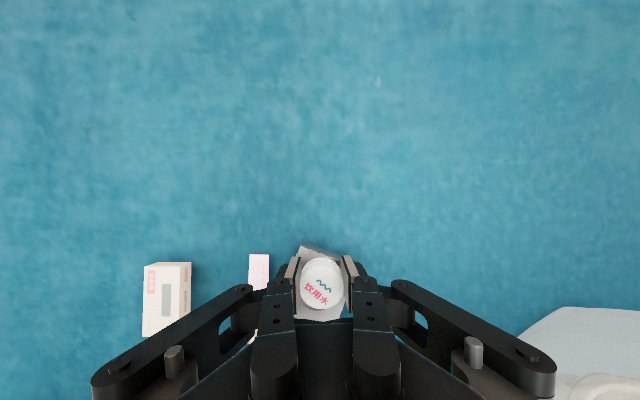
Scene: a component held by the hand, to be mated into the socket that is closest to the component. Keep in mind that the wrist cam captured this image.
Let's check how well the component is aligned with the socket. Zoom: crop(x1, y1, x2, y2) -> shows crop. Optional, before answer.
crop(280, 240, 390, 350)
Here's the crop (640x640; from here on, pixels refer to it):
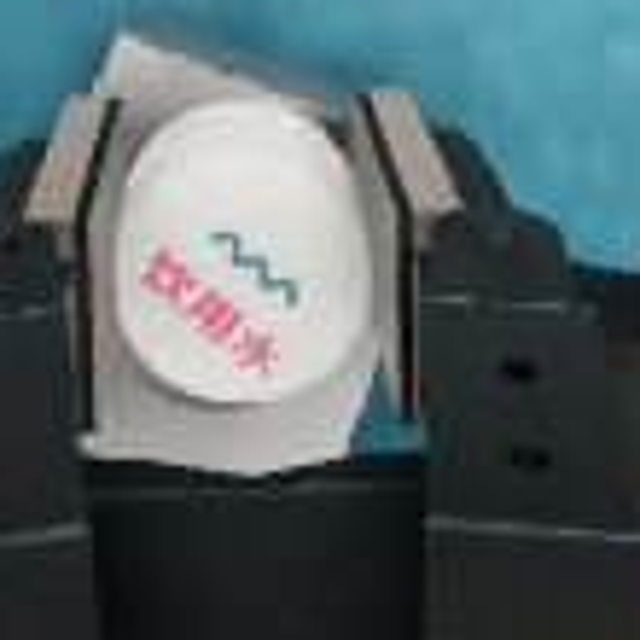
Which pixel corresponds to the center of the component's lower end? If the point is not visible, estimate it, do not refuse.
(240, 217)
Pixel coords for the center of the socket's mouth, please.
(212, 286)
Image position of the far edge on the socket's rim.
(202, 411)
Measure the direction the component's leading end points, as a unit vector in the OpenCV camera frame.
[-0.01, -0.08, 1.00]
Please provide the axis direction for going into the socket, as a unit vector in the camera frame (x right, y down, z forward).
[0.02, 0.05, 1.00]
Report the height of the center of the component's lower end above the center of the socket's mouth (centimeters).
0.4
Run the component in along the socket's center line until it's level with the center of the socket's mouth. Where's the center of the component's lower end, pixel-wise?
(241, 207)
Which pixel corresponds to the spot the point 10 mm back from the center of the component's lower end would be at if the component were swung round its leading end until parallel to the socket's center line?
(239, 244)
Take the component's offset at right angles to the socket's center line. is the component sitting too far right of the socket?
yes
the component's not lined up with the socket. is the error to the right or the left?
to the right
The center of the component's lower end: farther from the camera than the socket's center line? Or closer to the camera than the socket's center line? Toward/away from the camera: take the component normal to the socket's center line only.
Closer
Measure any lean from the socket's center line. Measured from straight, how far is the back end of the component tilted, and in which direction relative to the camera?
7°, away from the camera
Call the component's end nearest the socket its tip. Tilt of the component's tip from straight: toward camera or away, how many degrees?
Toward, 7°
